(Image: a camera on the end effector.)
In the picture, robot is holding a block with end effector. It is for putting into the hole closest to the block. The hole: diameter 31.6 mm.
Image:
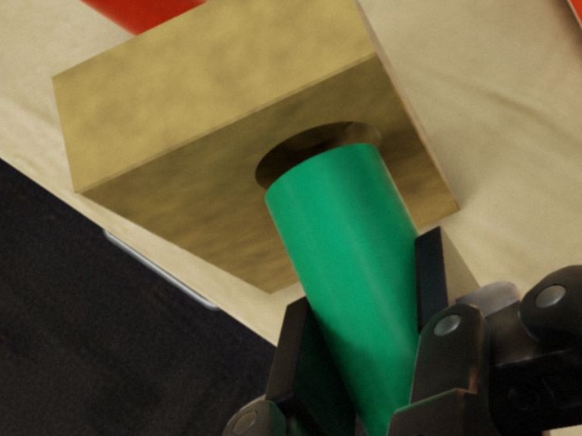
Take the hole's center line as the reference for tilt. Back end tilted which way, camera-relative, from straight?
Away from the camera.
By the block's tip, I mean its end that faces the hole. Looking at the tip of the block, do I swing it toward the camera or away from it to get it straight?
Away
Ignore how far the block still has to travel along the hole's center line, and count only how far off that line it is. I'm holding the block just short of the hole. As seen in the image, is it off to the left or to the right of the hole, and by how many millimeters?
To the left, 1 mm
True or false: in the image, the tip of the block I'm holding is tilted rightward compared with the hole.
False
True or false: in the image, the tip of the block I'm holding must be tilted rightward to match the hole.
True
